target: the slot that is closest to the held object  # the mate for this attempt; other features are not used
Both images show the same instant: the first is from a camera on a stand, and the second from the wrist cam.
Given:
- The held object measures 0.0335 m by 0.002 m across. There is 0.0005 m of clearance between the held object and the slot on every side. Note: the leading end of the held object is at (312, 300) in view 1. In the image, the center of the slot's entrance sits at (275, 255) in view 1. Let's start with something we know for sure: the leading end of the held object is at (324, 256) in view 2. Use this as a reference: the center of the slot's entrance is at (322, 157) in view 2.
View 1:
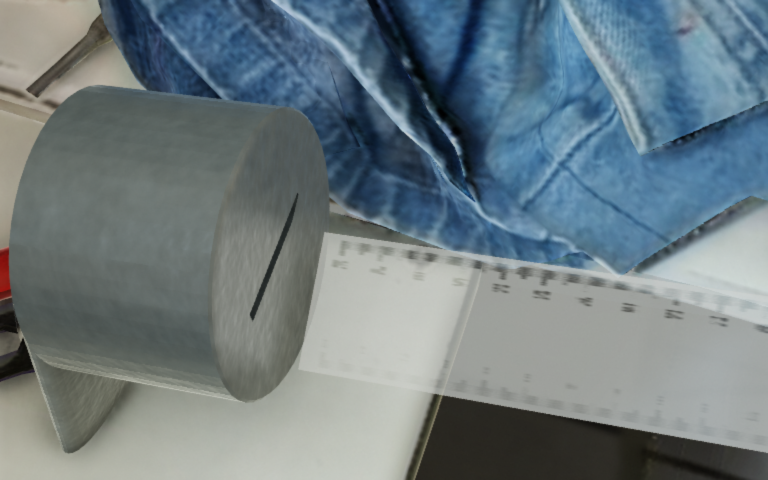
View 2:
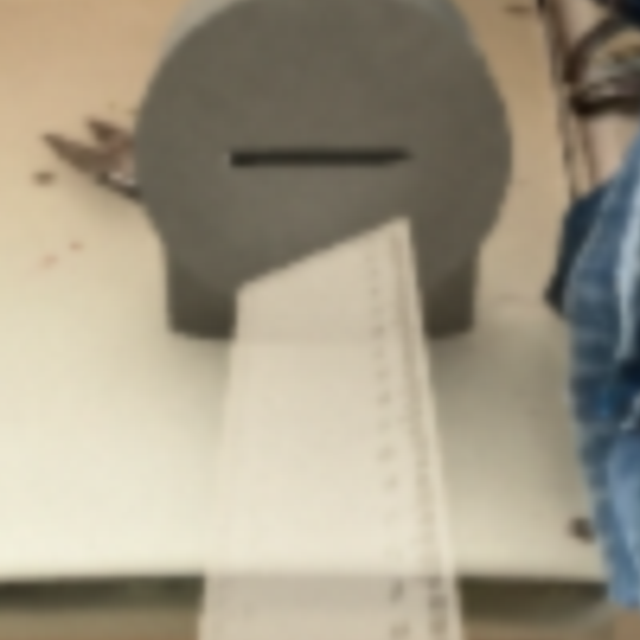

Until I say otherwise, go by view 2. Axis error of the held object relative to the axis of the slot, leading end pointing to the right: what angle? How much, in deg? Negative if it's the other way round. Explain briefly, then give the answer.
Leading end at (324, 256)
50 mm back along its center line: (324, 347)
If it were straight, that would be at (327, 351)
The difference has a component of 2.7 px to the left
At about 6.23 px/mm, that's 2.7 / 6.23 = 0.4 mm
Its rear end leans asin(0.4 / 50) = 0° that way
Answer: 0
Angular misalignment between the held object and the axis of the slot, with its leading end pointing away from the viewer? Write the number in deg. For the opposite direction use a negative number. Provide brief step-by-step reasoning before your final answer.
If it were straight, the held object would be seen about 19° from end-on
It's seen about 18° from end-on
Its rear end leans 19 - 18 = 1° toward the viewer, so its leading end points away from the viewer
Answer: 1
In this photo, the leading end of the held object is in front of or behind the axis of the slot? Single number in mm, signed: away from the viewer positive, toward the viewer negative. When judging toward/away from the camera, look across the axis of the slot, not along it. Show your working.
View 2: leading end at (324, 256), slot at (322, 157)
View 1: leading end at (312, 300), slot at (275, 255)
Let g be the gap along the axis, d the offset away from view 2's camera, and s the offset to the right in view 2
s ≈ -0.3 mm
In view 2 it looks 19.2 mm out along the axis: 0.27 g + 0.96 d = 19.2
In view 1 it looks 10.4 mm out along the axis: 0.93 g + 0.33 d + 0.18 s = 10.4
Solving: g = 4.6 mm, d = 18.7 mm
Answer: 18.7
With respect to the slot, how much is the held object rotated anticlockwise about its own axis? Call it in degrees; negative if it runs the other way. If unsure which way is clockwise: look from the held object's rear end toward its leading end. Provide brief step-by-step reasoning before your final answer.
Across its leading end, its midline runs from (242, 291) to (408, 222)
Matched to the slot, that would run from (233, 257) to (416, 257)
So it's rolled about 25° anticlockwise
Answer: 25
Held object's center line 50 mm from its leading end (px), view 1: (513, 333)
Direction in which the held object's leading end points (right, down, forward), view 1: [-0.94, -0.13, 0.33]
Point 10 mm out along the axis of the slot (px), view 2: (323, 171)
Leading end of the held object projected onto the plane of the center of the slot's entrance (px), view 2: (324, 248)
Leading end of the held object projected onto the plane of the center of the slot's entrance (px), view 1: (294, 298)
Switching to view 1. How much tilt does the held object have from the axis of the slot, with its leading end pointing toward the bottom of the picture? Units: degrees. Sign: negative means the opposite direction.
0
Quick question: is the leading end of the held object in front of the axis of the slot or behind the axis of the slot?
Behind
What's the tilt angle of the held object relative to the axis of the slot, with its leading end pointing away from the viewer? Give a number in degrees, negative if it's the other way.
1
